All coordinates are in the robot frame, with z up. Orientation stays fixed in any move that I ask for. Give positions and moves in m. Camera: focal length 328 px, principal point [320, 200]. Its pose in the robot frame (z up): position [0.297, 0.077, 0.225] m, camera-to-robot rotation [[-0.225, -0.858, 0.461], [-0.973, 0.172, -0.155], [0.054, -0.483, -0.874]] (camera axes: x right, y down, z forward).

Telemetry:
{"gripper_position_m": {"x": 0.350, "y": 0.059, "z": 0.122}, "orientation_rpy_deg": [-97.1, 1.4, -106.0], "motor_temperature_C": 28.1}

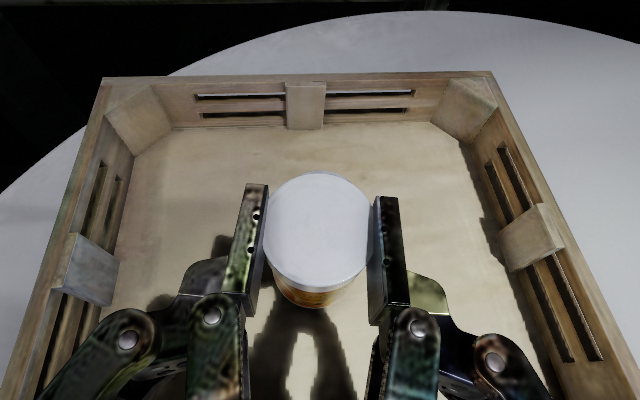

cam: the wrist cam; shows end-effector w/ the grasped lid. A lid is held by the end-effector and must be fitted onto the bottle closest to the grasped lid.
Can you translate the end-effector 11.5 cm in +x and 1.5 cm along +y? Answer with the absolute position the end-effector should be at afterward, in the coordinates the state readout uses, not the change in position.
{"x": 0.465, "y": 0.074, "z": 0.122}
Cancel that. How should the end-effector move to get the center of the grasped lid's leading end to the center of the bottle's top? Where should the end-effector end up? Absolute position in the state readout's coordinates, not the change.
{"x": 0.372, "y": 0.051, "z": 0.106}
